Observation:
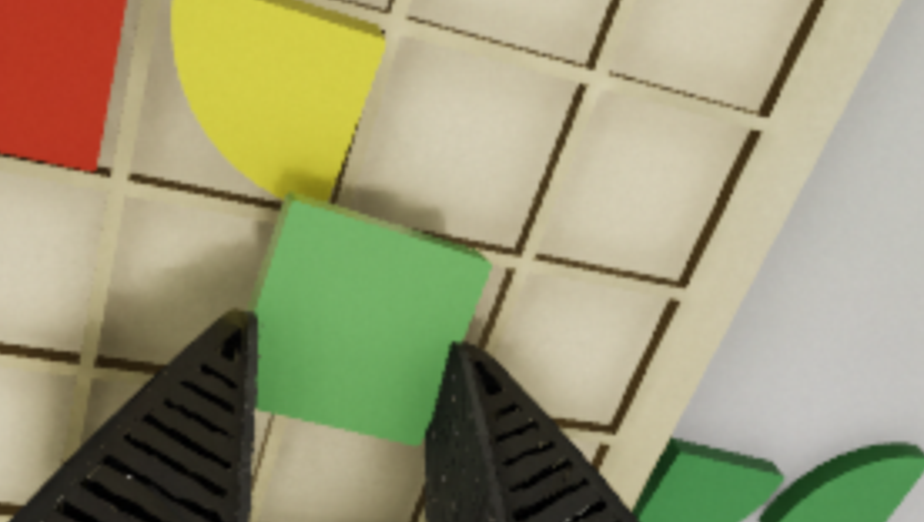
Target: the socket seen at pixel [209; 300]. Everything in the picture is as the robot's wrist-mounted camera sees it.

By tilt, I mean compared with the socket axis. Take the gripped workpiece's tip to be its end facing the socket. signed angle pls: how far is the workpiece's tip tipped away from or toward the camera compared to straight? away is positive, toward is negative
+9°
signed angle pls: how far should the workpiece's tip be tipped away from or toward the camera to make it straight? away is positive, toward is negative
-9°
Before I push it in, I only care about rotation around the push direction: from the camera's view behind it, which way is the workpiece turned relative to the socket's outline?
Clockwise
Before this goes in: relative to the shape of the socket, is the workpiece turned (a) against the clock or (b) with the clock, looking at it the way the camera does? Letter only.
b
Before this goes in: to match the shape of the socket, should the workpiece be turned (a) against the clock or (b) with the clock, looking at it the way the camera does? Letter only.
a
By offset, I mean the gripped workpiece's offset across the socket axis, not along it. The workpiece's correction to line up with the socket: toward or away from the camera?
Away
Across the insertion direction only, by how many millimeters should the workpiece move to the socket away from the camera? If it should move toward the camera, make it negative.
+5 mm
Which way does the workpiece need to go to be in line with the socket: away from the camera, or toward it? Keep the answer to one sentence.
It needs to go away from the camera.
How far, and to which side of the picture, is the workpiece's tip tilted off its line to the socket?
3° to the left
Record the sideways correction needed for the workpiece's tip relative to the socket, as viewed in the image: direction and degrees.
Right, 3°
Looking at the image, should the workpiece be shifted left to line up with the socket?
Yes
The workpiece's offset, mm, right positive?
19 mm
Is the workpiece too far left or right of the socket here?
right
